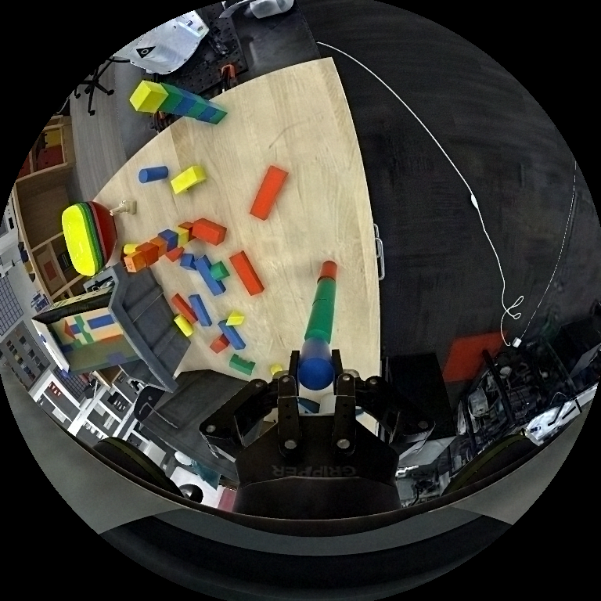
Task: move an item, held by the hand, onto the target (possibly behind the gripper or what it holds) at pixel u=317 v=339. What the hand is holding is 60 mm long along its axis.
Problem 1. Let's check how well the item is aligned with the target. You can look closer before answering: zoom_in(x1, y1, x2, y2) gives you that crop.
zoom_in(260, 320, 390, 450)
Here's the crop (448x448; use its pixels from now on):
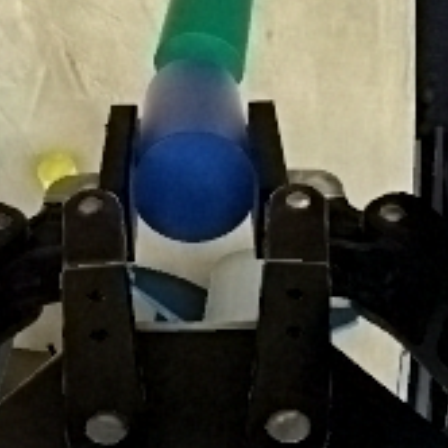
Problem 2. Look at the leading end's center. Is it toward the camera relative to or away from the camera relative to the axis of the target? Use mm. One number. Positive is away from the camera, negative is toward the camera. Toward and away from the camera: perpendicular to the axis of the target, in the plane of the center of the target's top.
0
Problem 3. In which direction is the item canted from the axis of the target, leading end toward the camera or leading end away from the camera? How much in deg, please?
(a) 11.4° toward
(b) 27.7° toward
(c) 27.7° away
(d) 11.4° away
c
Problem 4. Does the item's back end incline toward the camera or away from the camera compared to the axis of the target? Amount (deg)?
27.7° toward
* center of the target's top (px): (198, 68)
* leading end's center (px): (192, 102)
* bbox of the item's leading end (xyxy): [144, 57, 240, 146]
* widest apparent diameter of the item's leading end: 96 px
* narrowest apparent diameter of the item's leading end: 89 px
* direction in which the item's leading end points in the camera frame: [0.06, -0.11, 0.99]
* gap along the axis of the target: 15 mm
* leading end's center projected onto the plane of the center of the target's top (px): (199, 68)
